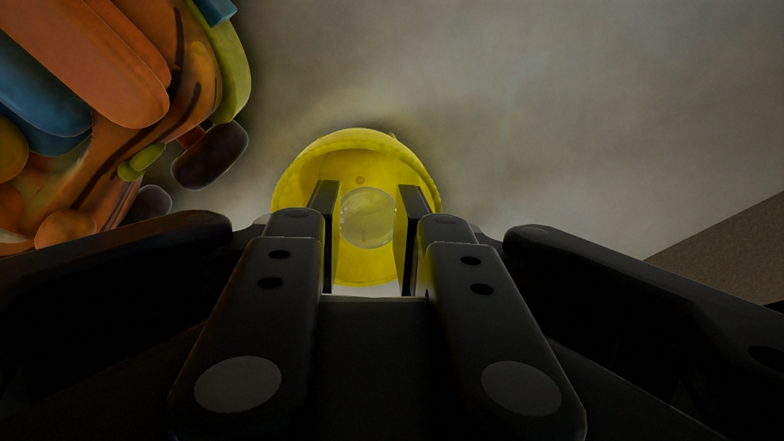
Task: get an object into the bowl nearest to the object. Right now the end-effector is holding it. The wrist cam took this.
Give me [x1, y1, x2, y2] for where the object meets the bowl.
[210, 0, 550, 340]
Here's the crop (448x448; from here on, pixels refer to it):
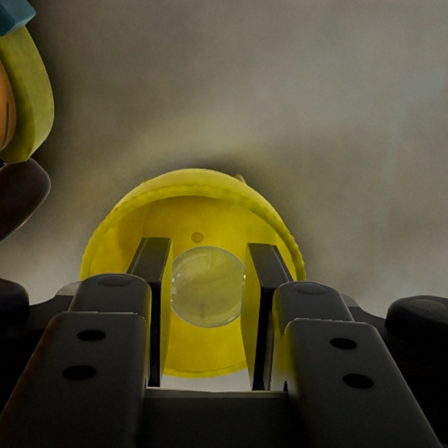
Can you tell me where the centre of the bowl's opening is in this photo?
[194, 293]
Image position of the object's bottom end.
[208, 283]
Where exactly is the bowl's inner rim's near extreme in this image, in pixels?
[197, 195]
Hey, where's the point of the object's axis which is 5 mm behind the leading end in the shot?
[208, 292]
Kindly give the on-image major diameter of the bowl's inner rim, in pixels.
209
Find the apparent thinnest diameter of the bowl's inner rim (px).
176
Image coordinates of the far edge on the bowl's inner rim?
[191, 373]
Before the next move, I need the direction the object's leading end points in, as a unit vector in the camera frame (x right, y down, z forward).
[-0.05, -0.42, 0.91]
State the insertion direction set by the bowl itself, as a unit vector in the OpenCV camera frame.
[-0.04, -0.53, 0.85]
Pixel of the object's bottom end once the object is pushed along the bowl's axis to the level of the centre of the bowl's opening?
[208, 274]
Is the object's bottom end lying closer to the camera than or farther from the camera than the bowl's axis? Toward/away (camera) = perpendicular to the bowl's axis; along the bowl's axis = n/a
closer
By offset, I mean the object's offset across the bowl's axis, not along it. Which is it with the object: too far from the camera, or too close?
Too close to the camera, 5.8 mm.
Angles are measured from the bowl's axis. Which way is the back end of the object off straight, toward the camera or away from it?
Toward the camera, by 7°.
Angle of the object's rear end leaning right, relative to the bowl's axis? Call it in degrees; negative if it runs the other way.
0
